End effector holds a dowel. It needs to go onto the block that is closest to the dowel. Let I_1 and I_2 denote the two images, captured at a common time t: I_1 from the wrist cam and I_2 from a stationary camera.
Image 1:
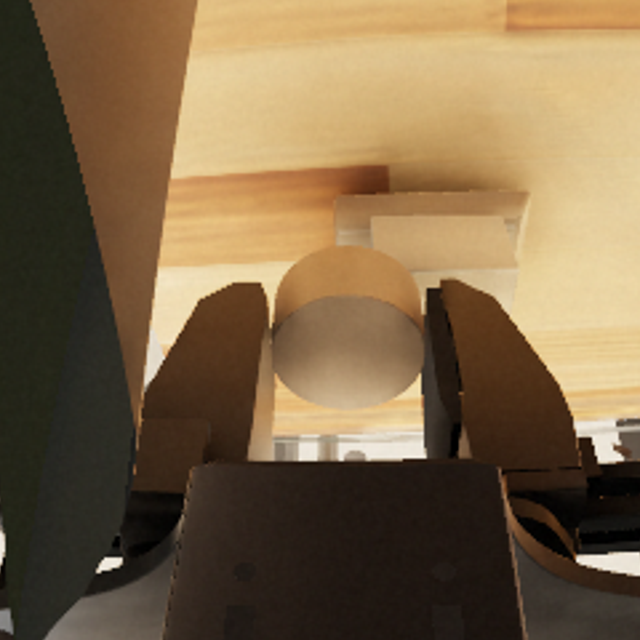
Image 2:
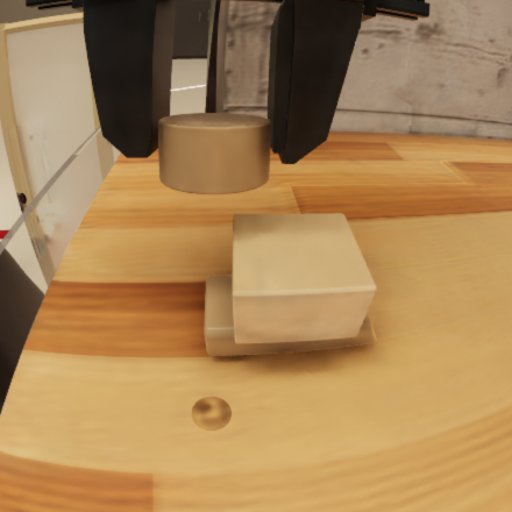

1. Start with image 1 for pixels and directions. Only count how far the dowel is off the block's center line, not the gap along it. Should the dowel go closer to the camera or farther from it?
Farther
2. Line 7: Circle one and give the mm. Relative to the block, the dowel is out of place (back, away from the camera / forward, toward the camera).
Forward, toward the camera, 16.9 mm
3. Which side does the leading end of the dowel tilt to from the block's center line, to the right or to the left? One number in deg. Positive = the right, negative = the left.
-1.2
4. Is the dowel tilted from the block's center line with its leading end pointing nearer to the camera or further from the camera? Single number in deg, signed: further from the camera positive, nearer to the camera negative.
10.2
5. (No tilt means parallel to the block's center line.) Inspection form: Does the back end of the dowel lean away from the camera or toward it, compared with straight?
The back end leans 10.2° toward the camera.
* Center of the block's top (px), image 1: (441, 319)
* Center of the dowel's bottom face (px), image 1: (347, 304)
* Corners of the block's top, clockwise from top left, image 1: (371, 270), (521, 269), (501, 360), (370, 362)
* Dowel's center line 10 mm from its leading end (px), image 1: (348, 339)
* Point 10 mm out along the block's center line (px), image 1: (445, 357)
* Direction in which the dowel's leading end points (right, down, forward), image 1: [0.05, -0.62, 0.78]
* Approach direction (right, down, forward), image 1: [0.05, -0.75, 0.66]
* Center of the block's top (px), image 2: (297, 246)
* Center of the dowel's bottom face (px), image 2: (214, 177)
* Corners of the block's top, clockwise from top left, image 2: (232, 212), (344, 211), (379, 287), (231, 294)
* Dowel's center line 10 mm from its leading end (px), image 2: (214, 137)
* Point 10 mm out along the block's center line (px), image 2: (301, 208)
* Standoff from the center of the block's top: 9.3 mm
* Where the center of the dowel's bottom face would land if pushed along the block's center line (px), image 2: (215, 210)
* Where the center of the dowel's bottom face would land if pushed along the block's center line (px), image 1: (347, 267)
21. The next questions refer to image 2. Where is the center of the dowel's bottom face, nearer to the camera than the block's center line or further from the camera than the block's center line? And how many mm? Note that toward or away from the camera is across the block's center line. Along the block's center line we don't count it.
15.0 mm further
